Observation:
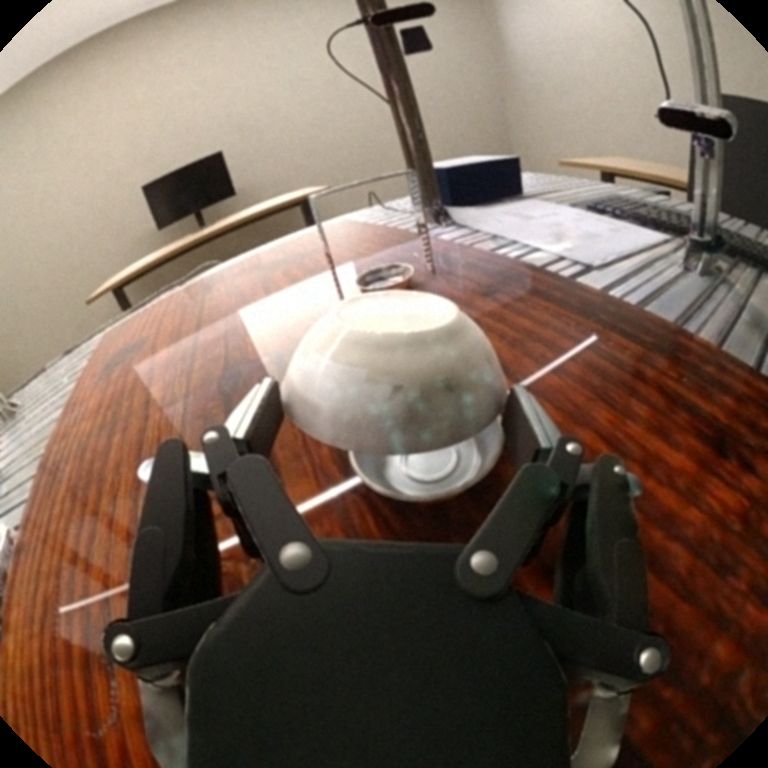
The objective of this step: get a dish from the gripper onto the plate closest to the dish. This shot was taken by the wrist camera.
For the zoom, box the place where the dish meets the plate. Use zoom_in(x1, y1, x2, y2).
zoom_in(230, 190, 630, 590)
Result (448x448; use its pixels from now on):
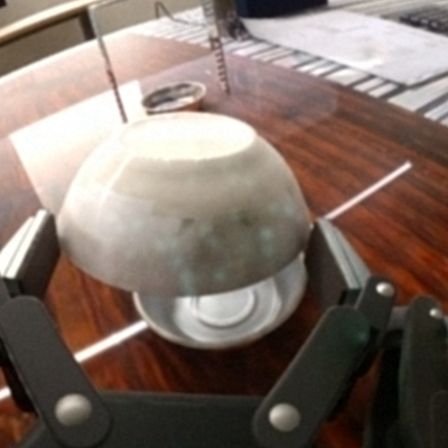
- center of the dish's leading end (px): (185, 210)
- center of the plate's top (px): (217, 270)
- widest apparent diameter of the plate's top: 177 px
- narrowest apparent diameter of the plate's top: 132 px
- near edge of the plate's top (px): (236, 344)
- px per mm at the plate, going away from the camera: 1.7
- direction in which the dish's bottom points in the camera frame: [0.01, 0.85, 0.52]
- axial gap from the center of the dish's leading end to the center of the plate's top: 29 mm
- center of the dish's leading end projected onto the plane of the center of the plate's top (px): (197, 261)
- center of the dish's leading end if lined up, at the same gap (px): (207, 218)
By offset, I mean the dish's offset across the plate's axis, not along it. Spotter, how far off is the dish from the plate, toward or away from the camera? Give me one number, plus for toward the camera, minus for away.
-8 mm
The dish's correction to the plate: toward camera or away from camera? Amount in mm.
Toward camera, 8 mm.
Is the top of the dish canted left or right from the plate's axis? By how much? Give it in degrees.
right, 12.2°
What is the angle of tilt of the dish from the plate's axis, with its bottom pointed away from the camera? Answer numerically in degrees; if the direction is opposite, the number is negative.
-6.4
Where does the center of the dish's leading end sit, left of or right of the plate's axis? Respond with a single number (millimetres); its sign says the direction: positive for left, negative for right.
8
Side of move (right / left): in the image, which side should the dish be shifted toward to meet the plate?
Right
